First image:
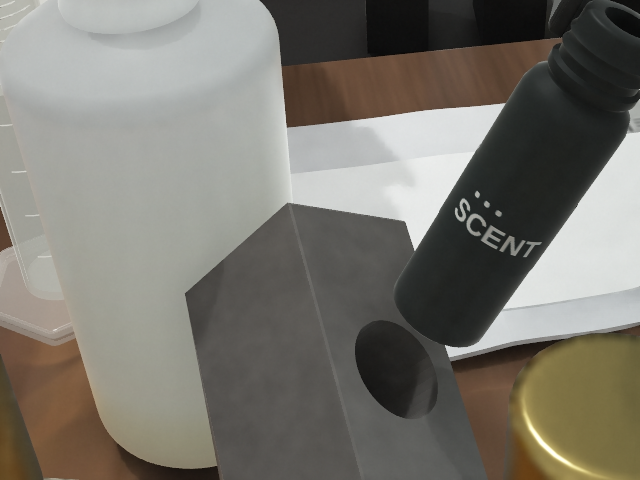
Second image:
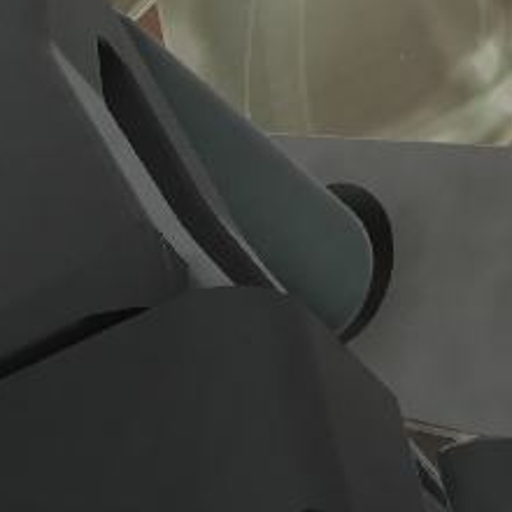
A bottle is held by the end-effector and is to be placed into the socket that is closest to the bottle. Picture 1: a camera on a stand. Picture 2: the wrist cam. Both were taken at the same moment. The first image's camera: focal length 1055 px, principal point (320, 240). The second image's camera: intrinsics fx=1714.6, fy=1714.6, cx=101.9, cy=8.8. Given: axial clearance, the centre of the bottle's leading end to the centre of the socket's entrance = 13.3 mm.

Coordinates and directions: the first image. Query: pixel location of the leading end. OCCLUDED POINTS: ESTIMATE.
(436, 313)
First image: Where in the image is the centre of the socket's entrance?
(397, 368)
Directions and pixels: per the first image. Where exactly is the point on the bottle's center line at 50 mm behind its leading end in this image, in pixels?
(545, 149)
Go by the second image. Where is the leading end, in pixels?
(299, 277)
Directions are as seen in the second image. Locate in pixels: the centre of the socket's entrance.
(328, 266)
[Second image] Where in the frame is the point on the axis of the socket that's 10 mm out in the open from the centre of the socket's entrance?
(281, 250)
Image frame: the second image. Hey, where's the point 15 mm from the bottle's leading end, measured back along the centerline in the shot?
(250, 239)
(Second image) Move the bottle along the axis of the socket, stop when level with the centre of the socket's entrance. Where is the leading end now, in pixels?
(363, 297)
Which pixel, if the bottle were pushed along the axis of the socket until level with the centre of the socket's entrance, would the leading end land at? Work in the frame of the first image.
(399, 337)
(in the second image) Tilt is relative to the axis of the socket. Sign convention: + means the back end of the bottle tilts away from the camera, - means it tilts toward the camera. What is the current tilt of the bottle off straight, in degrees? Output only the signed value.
-15
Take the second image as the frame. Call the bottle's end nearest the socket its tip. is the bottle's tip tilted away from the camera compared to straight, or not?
yes
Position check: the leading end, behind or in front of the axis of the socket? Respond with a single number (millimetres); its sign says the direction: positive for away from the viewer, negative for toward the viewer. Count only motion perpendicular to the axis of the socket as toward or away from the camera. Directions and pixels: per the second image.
-9
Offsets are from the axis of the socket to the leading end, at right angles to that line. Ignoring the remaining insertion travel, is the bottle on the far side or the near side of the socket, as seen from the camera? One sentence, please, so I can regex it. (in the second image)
It is on the near side.
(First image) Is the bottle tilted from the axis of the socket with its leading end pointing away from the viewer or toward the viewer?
away
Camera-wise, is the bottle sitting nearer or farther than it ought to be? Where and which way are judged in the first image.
farther
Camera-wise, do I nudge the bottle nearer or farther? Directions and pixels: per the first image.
nearer
